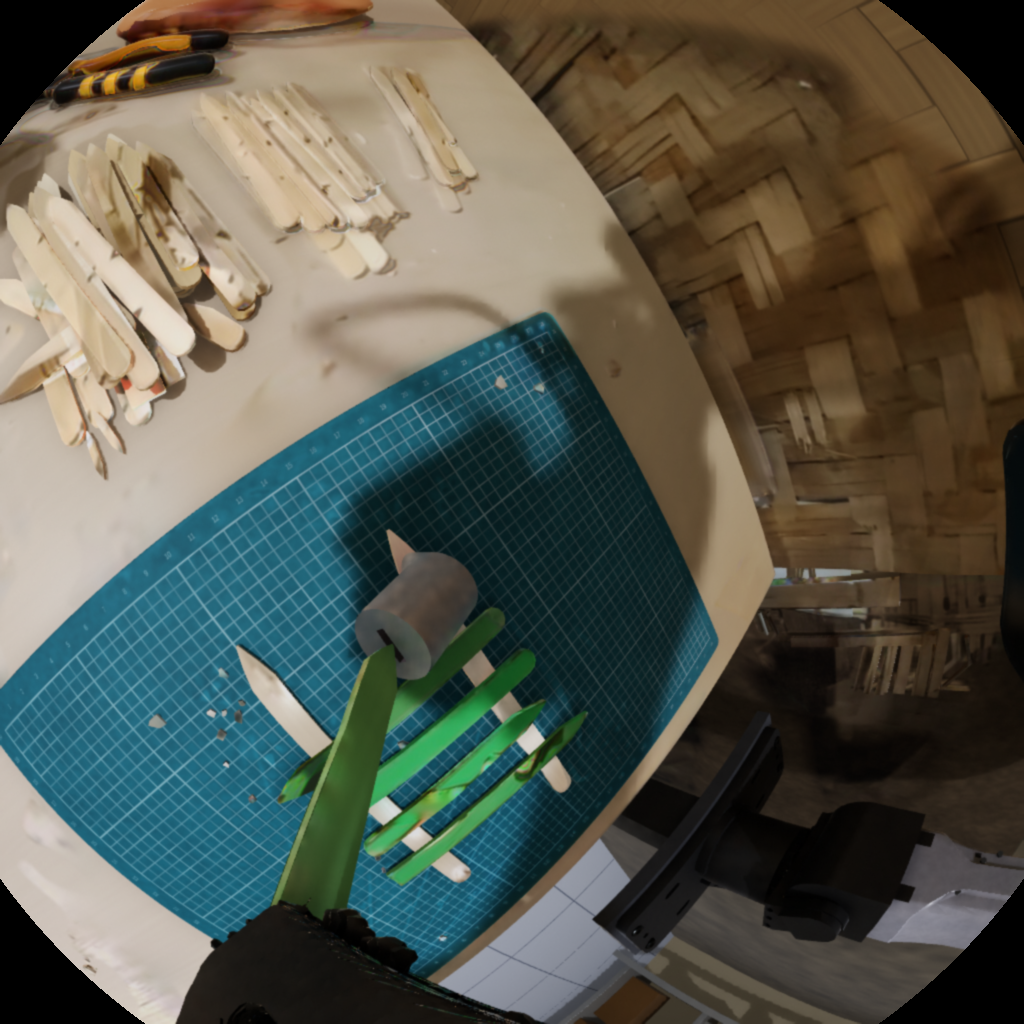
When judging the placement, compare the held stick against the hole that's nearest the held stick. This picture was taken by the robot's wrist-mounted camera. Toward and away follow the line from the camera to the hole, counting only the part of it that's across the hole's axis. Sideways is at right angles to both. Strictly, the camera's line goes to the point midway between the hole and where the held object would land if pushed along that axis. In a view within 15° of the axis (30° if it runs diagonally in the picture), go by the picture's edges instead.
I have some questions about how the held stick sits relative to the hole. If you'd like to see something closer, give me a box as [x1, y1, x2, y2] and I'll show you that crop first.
[280, 590, 440, 750]
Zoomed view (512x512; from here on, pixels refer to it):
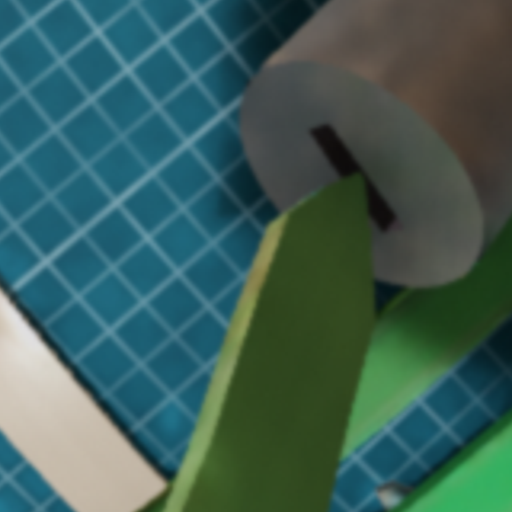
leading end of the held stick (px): (352, 180)
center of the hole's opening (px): (356, 179)
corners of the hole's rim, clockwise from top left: (306, 129), (329, 122), (406, 229), (382, 233)
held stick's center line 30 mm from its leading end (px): (275, 397)
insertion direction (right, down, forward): [0.32, -0.38, 0.87]
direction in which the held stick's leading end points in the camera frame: [-0.09, -0.18, 0.98]
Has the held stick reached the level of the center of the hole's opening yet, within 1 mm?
yes
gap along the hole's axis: 0.8 mm
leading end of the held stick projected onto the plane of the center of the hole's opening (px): (357, 175)
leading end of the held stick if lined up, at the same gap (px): (351, 185)
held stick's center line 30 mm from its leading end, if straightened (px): (135, 435)
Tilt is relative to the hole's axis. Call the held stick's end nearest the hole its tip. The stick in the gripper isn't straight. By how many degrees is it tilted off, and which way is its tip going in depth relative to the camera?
25.3°, tip away from the camera
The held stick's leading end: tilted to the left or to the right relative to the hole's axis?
left
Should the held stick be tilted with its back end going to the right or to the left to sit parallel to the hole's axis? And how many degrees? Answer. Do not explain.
left, 9.8 degrees
